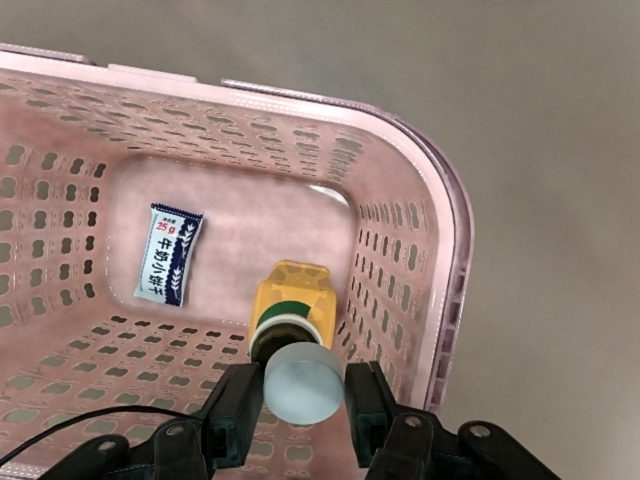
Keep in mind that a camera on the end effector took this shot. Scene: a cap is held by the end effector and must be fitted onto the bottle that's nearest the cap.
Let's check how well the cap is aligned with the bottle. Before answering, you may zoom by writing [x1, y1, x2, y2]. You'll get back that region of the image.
[190, 300, 370, 480]
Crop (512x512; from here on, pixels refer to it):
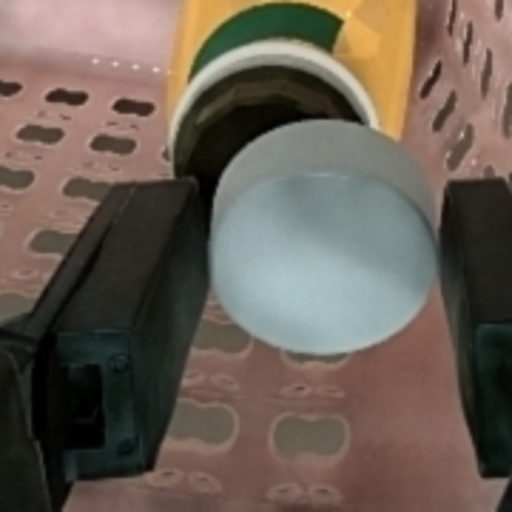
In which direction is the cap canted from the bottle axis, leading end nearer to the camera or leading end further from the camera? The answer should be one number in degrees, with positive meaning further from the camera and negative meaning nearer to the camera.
-13
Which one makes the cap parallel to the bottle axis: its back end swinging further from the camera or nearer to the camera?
nearer
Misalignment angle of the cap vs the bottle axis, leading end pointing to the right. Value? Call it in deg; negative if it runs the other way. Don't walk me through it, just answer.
-3
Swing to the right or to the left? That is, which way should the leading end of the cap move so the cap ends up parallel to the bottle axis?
right
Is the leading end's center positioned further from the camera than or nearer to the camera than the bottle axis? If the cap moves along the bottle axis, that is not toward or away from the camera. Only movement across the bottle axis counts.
further
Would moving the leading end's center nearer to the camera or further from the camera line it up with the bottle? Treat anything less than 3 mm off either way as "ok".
ok
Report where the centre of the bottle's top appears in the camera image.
(267, 182)
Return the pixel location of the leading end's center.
(325, 212)
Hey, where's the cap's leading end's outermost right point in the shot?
(434, 224)
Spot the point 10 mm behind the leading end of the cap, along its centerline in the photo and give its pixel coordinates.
(323, 255)
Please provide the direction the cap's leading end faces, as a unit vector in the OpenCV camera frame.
[-0.02, -0.31, 0.95]
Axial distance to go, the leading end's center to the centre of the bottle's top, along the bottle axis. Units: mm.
5.8 mm
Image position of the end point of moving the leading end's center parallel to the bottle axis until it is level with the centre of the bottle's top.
(326, 196)
